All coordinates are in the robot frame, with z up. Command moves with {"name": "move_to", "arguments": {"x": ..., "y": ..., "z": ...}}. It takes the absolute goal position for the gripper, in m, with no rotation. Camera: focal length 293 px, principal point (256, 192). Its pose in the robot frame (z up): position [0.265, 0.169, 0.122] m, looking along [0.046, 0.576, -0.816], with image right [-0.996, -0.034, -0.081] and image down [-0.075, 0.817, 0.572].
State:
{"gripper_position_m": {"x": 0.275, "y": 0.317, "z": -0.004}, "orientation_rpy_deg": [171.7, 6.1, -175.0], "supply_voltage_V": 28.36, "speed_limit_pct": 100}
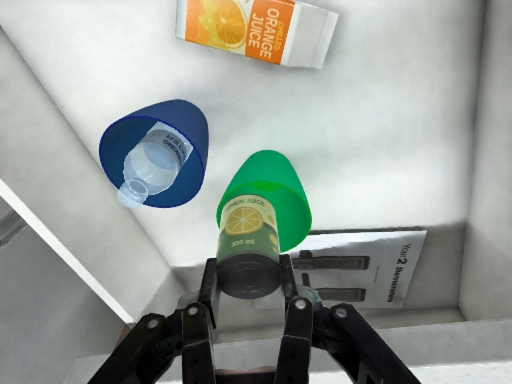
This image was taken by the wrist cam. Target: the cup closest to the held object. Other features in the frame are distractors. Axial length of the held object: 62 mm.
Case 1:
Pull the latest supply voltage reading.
28.36 V

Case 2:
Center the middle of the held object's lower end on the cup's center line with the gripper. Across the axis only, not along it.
{"name": "move_to", "arguments": {"x": 0.263, "y": 0.325, "z": -0.004}}

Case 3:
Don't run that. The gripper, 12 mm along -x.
{"name": "move_to", "arguments": {"x": 0.263, "y": 0.317, "z": -0.004}}
